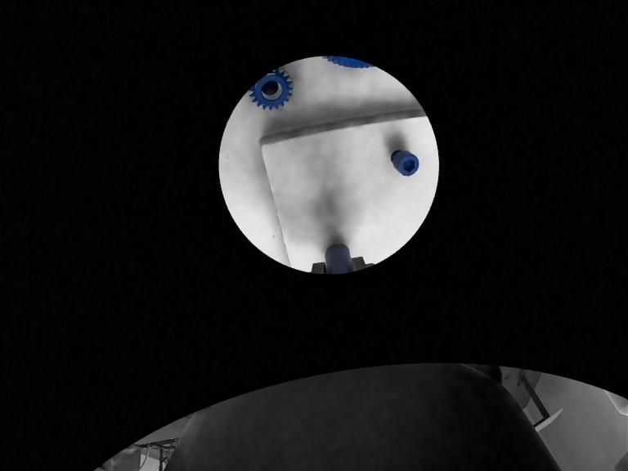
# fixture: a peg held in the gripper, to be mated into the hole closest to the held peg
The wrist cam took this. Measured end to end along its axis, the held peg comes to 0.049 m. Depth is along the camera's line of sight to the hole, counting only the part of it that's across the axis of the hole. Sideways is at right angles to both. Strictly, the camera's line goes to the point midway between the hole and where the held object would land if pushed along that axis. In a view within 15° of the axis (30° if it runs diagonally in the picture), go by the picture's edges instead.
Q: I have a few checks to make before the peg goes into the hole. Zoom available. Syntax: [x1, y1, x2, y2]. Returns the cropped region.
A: [280, 210, 380, 310]
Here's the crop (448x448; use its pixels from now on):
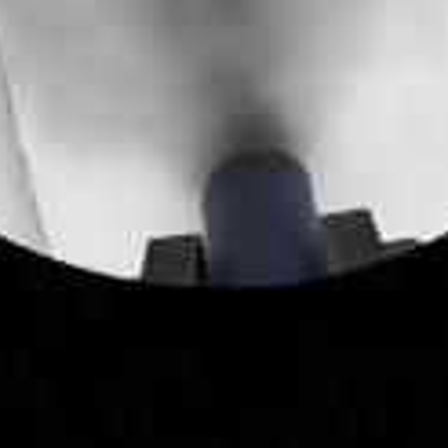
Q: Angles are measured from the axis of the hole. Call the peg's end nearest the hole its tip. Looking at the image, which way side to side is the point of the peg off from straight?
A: Right
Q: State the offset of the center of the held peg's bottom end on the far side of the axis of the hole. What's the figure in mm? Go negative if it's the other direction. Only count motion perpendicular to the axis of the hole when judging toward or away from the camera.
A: -2.1
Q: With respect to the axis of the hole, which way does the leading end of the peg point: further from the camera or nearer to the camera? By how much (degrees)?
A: Further, 10°
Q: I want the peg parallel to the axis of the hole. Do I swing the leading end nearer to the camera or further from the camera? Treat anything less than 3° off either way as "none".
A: Nearer
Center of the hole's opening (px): [257, 198]
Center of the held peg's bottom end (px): [257, 199]
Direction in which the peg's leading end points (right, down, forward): [0.01, -0.45, 0.89]
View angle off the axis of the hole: 40°
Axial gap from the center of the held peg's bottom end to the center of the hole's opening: 2.7 mm
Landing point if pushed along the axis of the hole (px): [252, 188]
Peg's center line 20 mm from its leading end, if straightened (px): [294, 288]
